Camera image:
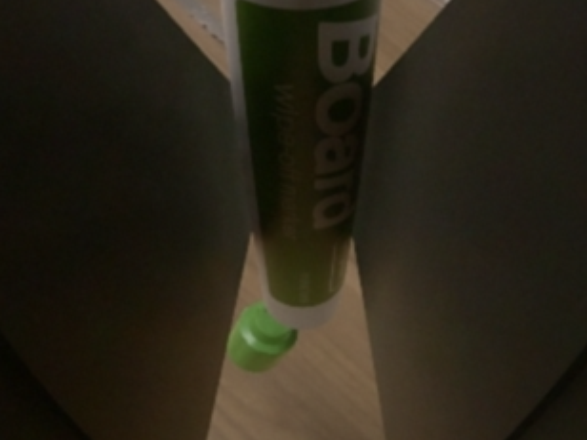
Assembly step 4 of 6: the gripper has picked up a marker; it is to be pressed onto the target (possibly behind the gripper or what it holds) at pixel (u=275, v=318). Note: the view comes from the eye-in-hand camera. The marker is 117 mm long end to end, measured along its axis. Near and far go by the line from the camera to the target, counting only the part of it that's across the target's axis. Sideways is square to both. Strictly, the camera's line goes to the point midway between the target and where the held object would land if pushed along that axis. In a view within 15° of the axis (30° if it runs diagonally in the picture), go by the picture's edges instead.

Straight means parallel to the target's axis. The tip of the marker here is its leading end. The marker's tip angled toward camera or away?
away

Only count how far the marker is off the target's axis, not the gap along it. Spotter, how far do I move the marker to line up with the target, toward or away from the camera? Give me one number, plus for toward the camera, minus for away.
-2.5 mm

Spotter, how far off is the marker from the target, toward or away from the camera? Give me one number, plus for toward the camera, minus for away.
+2.5 mm

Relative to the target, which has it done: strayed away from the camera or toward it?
toward

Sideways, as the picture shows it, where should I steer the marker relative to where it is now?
Further left

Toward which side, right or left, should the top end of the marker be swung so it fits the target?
right

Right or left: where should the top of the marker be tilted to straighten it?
right
